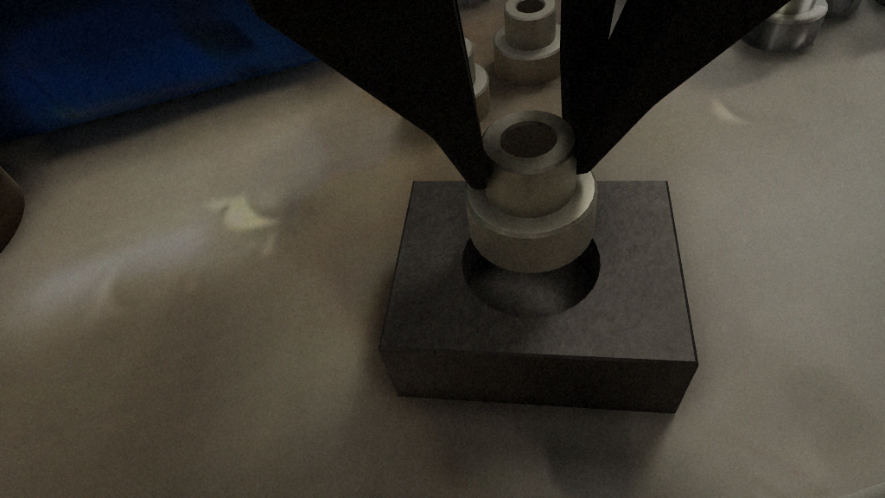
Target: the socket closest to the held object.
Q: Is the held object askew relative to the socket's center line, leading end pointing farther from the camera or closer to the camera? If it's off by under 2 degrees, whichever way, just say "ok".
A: ok
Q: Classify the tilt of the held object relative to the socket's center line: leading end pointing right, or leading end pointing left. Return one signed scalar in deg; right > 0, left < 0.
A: 1
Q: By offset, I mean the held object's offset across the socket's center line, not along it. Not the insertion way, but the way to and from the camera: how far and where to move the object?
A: 2.8 mm closer to the camera
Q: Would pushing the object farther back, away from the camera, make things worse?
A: Yes
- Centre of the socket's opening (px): (529, 259)
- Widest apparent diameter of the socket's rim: 138 px
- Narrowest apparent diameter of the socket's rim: 109 px
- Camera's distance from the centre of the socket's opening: 14.6 cm
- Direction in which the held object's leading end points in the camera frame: [0.14, 0.63, 0.76]
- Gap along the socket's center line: 10.3 mm
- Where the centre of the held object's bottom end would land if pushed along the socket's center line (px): (530, 250)
